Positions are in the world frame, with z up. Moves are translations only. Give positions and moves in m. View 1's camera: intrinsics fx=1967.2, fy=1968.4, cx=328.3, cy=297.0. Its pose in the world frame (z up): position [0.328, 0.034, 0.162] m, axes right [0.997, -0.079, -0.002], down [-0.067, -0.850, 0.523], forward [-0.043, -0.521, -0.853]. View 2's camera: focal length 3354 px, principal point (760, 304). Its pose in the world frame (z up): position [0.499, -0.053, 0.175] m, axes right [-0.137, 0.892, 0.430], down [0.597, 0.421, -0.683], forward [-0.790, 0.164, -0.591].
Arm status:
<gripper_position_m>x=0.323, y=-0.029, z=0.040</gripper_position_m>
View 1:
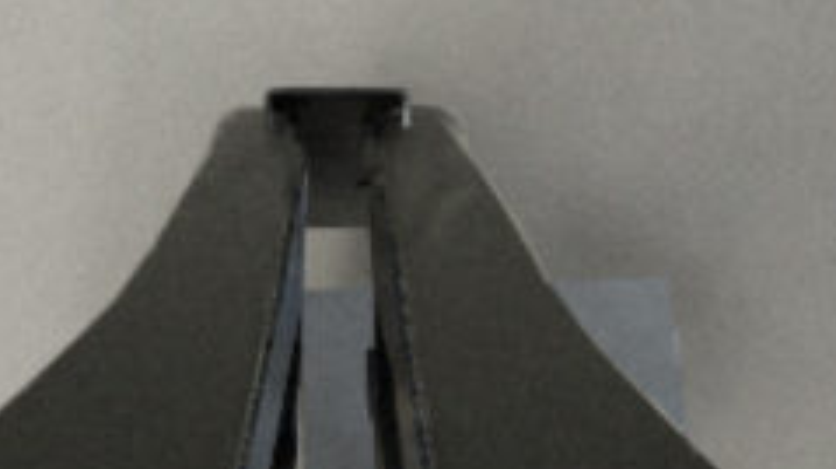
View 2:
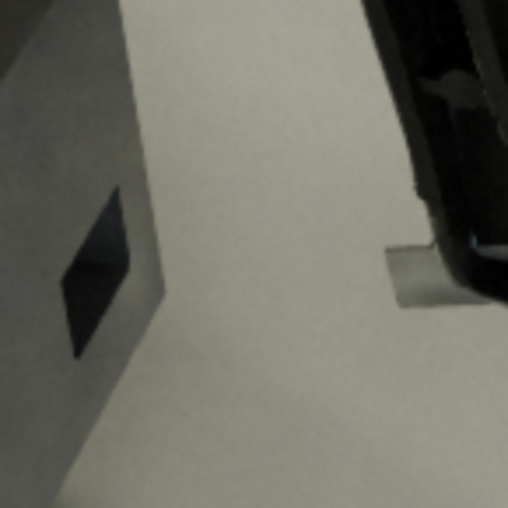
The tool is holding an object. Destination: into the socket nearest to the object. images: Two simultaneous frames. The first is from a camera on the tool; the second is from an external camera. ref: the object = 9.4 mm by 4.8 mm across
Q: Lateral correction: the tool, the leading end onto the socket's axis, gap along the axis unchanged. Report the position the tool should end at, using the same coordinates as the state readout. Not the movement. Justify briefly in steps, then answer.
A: Now at x=0.323, y=-0.029, z=0.040
Move by x=0.007, y=0.000, z=0.000
x: 0.323 + 0.007 = 0.330
y: -0.029 + 0.000 = -0.029
z: 0.040 + 0.000 = 0.040
Answer: x=0.330, y=-0.029, z=0.040
